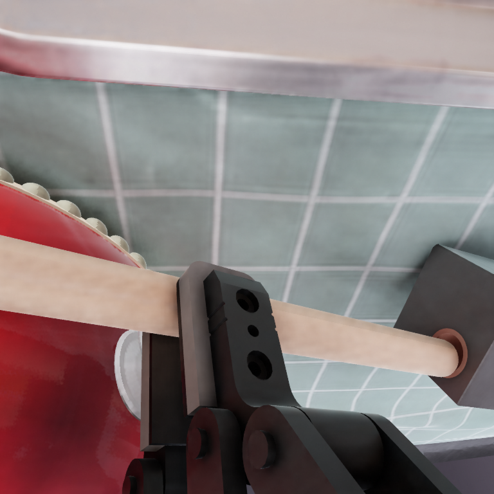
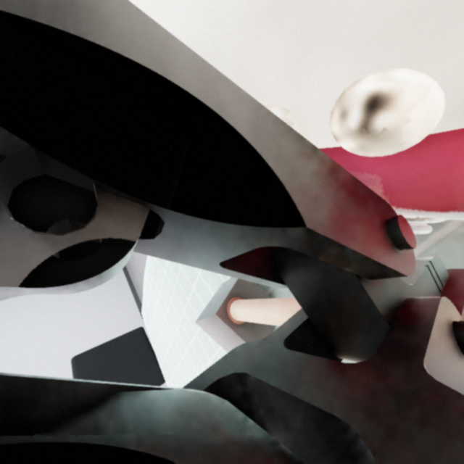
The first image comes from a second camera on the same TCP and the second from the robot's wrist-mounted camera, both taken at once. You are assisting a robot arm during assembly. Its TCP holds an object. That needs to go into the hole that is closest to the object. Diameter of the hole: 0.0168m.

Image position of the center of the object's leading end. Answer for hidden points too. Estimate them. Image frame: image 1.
[444, 358]
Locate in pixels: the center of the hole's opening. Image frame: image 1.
[446, 352]
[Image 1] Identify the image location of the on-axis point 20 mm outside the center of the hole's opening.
[410, 346]
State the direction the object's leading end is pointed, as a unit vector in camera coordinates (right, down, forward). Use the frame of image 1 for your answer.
[0.82, 0.25, 0.52]
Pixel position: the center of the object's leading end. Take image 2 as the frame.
[236, 309]
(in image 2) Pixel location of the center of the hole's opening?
[238, 310]
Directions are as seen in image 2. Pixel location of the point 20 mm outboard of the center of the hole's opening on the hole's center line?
[252, 304]
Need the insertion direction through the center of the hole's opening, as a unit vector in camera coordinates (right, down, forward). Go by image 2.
[-0.52, 0.49, 0.70]
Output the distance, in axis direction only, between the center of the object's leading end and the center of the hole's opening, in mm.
2.0 mm
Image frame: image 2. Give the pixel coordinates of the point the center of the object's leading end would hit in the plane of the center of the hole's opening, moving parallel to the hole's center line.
[235, 310]
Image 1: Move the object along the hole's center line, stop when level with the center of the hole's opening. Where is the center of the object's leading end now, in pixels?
[447, 359]
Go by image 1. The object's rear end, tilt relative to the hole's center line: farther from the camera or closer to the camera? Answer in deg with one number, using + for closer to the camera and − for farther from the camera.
11.7
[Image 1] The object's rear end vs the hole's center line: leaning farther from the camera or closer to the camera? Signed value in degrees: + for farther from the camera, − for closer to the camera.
-11.7
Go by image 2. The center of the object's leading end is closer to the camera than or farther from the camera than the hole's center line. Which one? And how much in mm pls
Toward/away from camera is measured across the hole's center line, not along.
Closer, 2.7 mm
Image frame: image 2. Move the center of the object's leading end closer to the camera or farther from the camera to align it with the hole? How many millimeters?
Farther, 2.7 mm
